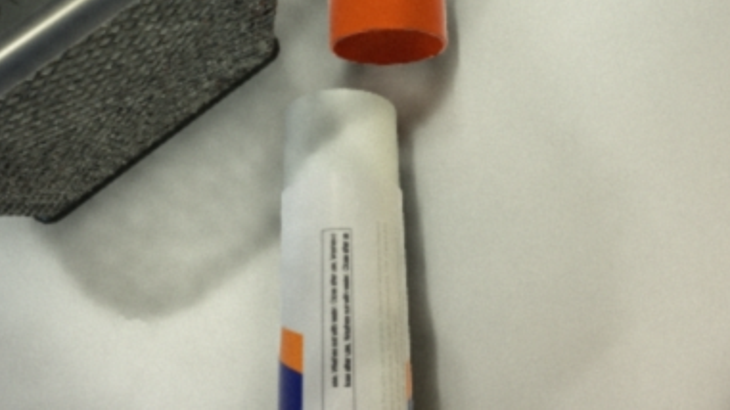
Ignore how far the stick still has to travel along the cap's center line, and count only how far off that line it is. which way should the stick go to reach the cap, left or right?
right
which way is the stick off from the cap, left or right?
left
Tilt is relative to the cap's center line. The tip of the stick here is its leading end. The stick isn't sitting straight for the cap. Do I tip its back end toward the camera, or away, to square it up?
Away
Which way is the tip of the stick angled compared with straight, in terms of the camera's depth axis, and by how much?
Away from the camera, 12°
